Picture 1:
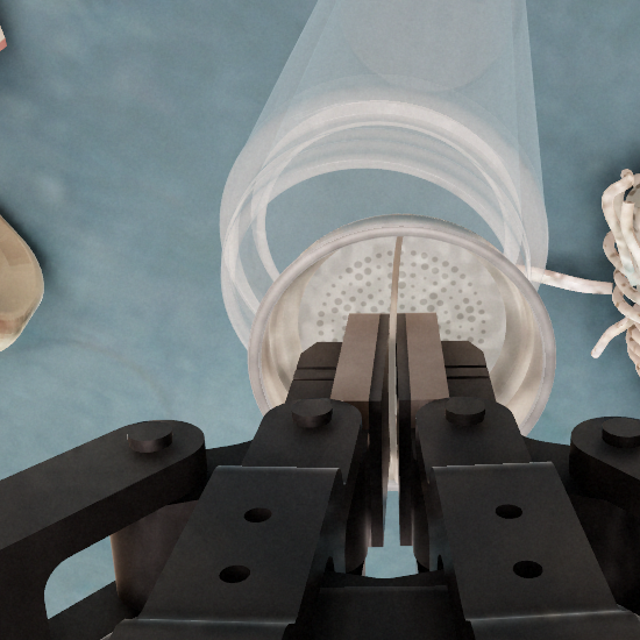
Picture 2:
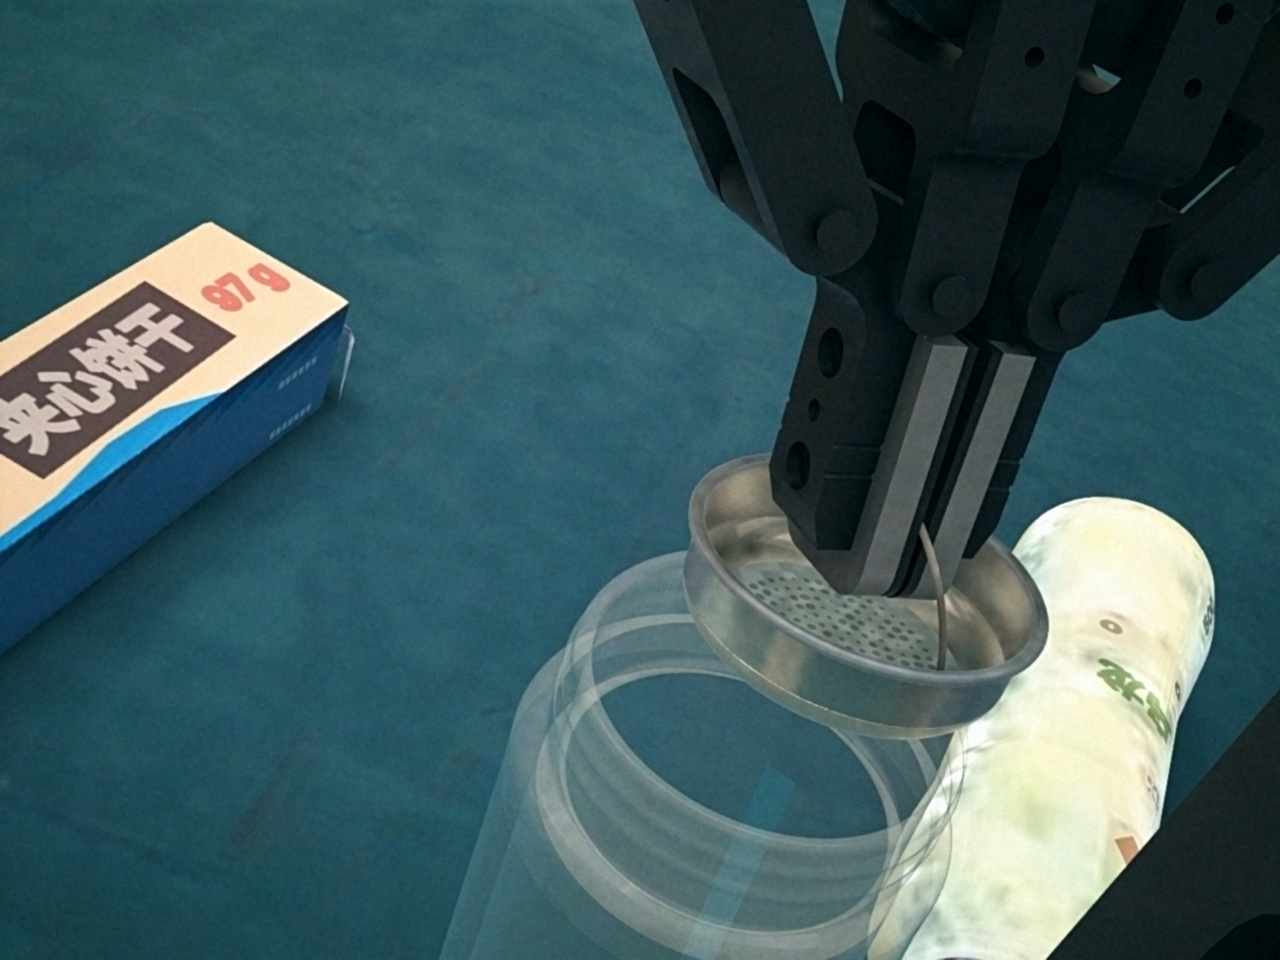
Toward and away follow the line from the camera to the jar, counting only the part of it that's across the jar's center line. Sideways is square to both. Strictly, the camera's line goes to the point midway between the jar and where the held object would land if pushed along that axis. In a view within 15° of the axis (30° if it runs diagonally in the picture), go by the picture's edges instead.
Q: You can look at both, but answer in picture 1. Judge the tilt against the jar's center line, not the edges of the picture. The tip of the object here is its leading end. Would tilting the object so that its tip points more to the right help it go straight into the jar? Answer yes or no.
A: yes

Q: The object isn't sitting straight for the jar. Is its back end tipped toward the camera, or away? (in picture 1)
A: Toward

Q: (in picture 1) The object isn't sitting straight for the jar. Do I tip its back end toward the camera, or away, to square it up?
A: Away

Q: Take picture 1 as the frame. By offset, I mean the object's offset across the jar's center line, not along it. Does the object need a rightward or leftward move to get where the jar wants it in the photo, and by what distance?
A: Leftward, 6.1 mm
